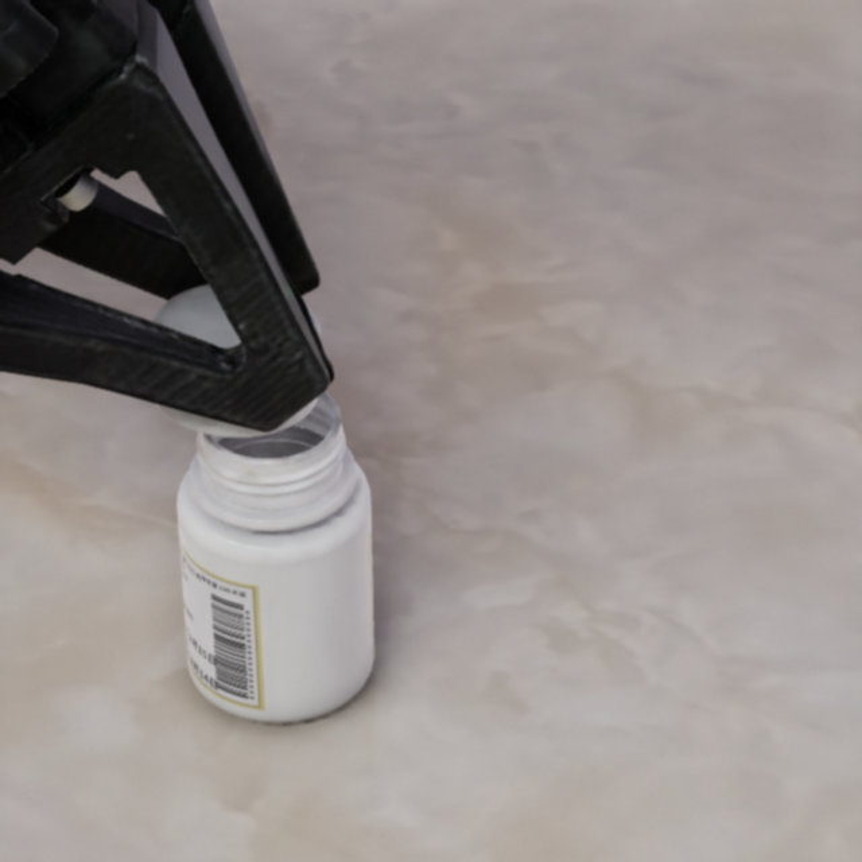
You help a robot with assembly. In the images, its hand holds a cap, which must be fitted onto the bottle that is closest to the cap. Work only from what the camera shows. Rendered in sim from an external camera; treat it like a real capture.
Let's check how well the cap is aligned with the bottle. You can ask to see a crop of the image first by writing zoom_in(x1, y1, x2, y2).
zoom_in(80, 220, 400, 540)
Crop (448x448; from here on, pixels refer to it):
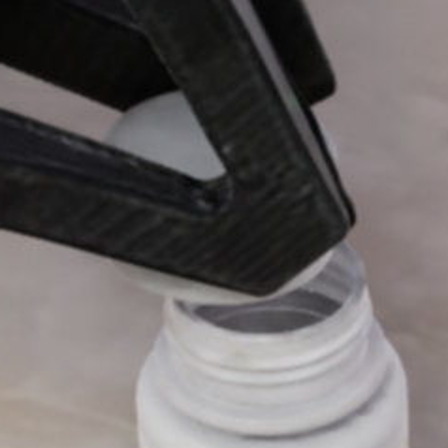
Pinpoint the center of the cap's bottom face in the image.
x=216, y=236
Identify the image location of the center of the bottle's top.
x=266, y=277
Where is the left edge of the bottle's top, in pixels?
x=166, y=282
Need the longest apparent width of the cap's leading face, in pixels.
236 px
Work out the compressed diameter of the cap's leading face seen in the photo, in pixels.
135 px
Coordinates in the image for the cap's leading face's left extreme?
x=98, y=235
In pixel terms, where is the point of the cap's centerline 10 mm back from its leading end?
x=218, y=169
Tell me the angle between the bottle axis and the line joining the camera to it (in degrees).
52.1°
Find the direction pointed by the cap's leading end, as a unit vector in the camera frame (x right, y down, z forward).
[-0.07, 0.81, 0.58]
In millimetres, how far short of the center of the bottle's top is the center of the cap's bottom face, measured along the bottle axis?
7.6 mm
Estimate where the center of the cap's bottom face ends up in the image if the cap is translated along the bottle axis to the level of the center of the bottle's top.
x=219, y=285
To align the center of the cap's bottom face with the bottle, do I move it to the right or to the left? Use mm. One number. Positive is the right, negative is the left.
5.9
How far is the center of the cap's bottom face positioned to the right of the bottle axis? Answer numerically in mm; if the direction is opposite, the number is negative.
-5.9
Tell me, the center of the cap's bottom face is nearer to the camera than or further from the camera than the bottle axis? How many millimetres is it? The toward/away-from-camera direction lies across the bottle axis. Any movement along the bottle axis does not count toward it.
Nearer, 1.2 mm
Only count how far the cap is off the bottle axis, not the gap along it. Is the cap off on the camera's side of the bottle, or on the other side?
the camera's side
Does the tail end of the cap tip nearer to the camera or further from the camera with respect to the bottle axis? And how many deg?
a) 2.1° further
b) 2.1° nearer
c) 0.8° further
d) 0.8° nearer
a
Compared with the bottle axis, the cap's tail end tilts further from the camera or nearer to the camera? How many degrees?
Further, 2.1°
